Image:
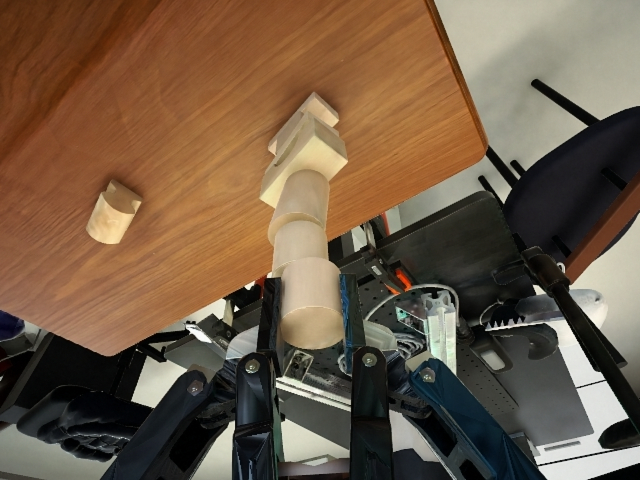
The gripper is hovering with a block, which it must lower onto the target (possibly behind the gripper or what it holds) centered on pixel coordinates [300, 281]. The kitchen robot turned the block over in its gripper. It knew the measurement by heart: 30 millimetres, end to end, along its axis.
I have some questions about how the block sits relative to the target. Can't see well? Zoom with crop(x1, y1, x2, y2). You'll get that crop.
crop(210, 210, 360, 360)
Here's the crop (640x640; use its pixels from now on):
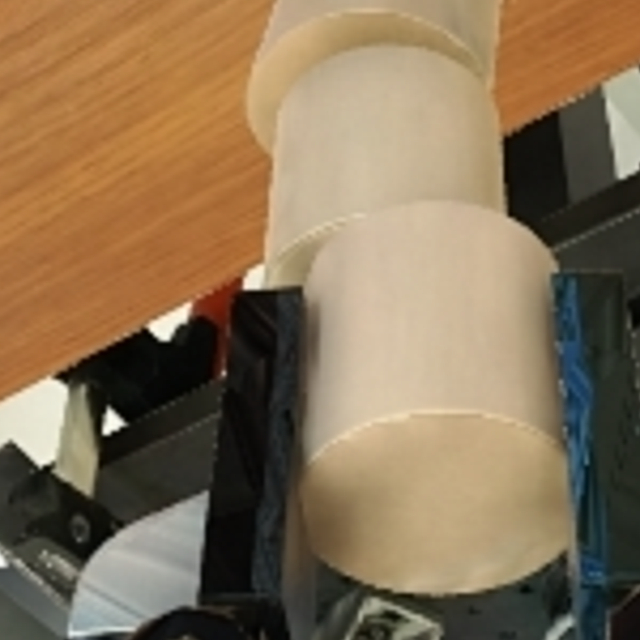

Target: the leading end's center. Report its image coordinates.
(433, 293)

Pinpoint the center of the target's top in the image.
(387, 304)

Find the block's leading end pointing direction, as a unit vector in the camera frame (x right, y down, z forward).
[-0.03, -0.63, 0.78]

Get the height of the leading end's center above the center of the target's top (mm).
1.5

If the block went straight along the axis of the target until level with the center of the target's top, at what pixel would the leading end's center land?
(433, 283)

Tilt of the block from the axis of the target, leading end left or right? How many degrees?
0 deg

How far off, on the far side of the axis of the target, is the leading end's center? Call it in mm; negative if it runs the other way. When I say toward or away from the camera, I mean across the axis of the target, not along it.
-3.5

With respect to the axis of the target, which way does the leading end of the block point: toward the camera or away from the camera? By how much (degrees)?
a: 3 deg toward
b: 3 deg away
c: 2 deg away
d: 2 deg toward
b
